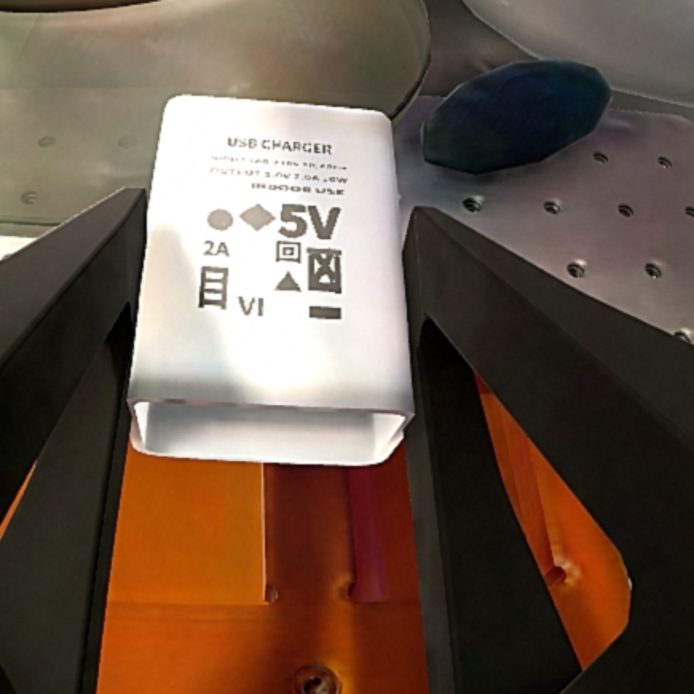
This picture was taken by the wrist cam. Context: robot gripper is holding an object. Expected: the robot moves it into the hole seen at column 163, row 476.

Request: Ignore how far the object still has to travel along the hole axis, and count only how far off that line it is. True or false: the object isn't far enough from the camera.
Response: False

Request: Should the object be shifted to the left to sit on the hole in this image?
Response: Yes

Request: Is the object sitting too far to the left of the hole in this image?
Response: No

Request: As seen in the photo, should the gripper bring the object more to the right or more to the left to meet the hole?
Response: It should bring it more to the left.

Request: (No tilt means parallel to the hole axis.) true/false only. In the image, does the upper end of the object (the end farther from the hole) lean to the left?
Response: false

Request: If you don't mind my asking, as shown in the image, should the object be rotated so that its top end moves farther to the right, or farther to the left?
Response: Its top end should move 1.7° farther to the left.

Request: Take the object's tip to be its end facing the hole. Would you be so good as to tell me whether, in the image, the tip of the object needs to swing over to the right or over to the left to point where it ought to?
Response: It needs to swing 1.7° over to the right.

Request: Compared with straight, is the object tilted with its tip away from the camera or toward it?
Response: It's tilted with its tip away from the camera.

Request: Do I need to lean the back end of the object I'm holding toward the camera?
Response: No.

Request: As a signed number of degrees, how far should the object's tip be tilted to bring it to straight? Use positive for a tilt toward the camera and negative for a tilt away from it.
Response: +12.1°

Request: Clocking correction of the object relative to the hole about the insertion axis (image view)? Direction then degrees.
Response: CCW 1.6 deg

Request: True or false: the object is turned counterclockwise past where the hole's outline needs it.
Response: False

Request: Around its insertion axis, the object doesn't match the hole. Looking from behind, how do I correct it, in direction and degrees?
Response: Counter-clockwise by 1.6°
